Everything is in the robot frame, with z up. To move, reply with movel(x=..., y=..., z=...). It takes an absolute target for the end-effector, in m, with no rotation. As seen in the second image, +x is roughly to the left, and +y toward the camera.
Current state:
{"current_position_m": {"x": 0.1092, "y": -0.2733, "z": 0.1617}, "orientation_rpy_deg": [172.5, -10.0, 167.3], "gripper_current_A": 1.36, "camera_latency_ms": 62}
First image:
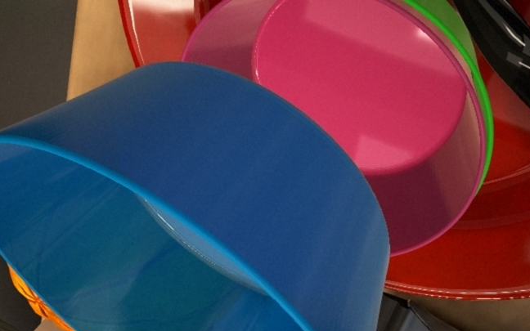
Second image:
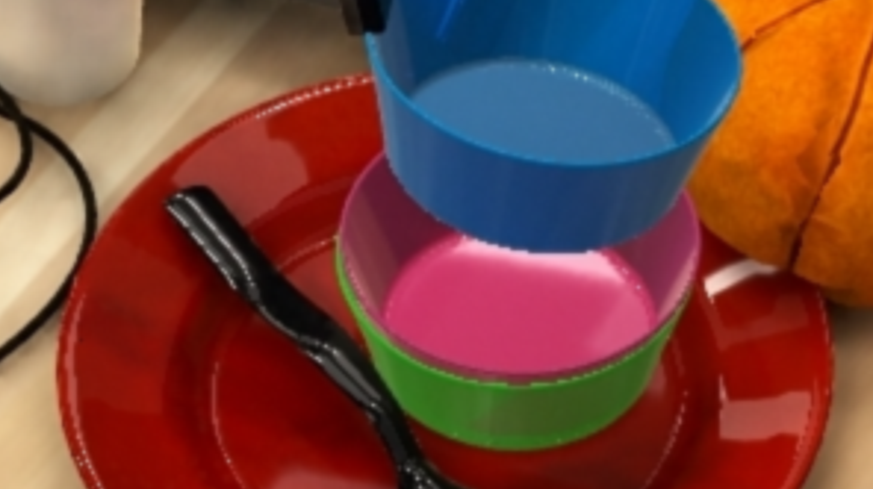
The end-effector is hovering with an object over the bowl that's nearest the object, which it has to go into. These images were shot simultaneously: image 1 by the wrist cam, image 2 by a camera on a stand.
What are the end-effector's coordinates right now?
{"x": 0.1092, "y": -0.2733, "z": 0.1617}
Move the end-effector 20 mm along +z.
movel(x=0.1092, y=-0.2733, z=0.1817)
